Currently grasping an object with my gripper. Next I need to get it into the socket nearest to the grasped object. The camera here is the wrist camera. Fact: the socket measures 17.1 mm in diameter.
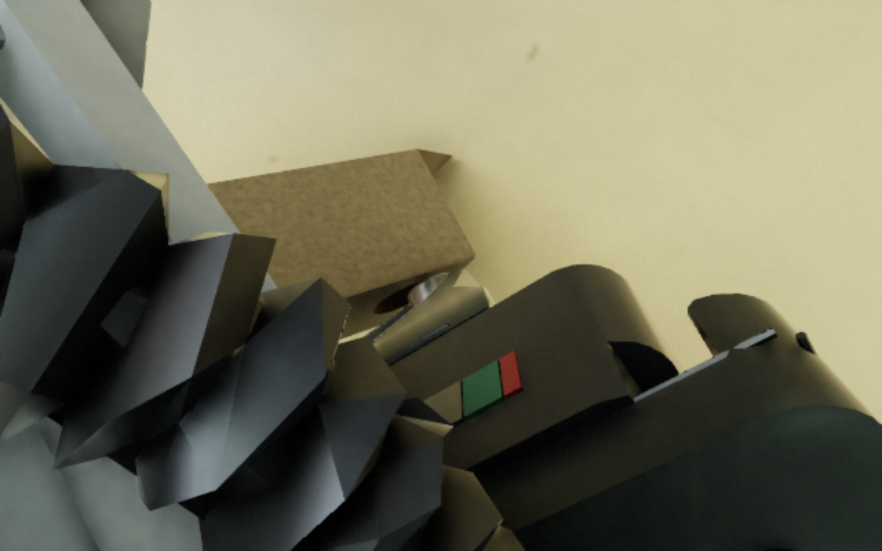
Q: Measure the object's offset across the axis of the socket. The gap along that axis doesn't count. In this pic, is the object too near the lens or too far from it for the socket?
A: Too near
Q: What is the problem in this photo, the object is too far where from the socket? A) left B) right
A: B
